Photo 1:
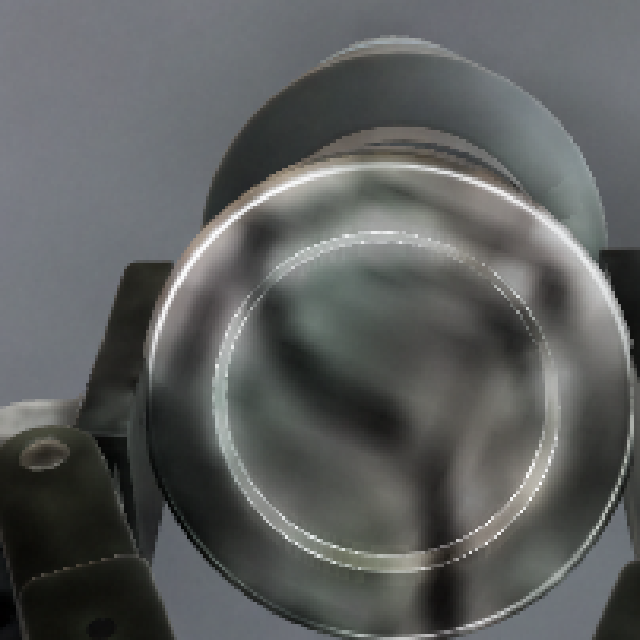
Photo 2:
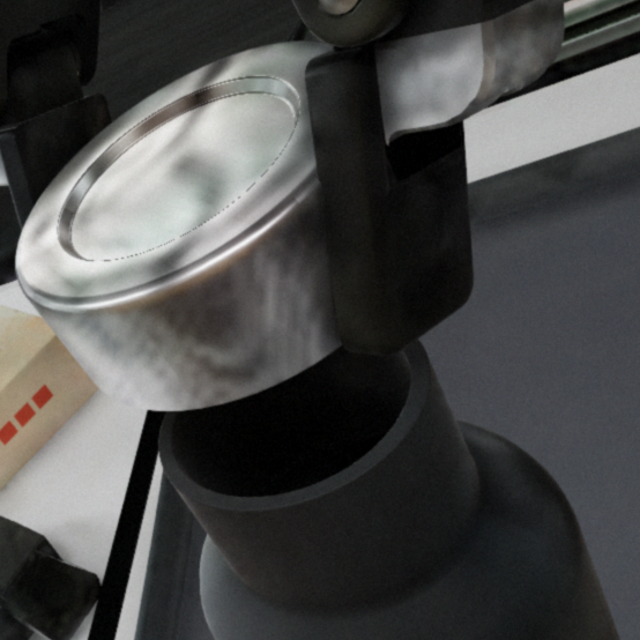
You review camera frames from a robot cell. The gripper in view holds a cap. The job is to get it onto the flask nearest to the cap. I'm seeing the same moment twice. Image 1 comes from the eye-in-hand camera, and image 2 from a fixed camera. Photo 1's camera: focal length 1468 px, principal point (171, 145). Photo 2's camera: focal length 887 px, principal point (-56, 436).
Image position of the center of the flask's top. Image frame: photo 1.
(402, 304)
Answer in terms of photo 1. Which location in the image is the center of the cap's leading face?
(384, 364)
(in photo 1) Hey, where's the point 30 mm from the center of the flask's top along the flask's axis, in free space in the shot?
(404, 351)
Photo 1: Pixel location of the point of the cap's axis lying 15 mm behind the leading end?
(383, 388)
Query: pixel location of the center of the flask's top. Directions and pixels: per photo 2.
(282, 403)
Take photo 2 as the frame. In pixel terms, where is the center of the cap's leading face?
(236, 278)
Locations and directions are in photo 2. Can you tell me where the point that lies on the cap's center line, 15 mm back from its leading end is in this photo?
(194, 208)
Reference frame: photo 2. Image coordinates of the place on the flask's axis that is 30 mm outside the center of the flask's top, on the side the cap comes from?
(212, 278)
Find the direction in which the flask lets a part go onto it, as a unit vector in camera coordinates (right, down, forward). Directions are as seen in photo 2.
[0.57, 0.65, 0.50]
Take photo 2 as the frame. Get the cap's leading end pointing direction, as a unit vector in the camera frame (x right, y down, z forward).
[0.60, 0.61, 0.52]
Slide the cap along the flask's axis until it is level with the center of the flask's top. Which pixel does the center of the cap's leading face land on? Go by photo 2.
(300, 395)
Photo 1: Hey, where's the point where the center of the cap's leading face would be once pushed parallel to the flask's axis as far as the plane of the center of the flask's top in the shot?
(385, 319)
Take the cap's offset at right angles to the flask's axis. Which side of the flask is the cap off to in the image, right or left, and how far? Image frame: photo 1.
Left, 2.4 mm
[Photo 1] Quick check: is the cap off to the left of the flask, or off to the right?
It's off to the left.
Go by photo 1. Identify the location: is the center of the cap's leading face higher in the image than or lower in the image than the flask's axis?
Lower
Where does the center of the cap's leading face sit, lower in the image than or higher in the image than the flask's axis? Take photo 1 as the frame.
Lower
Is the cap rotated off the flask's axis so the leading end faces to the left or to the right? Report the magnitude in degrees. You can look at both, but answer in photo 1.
Right, 0.4 degrees
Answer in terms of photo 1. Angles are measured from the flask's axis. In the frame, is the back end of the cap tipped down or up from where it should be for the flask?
up
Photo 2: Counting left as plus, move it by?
3.3 mm
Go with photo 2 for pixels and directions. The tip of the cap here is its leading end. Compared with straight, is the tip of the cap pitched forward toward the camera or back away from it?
The tip is pitched back away from the camera.
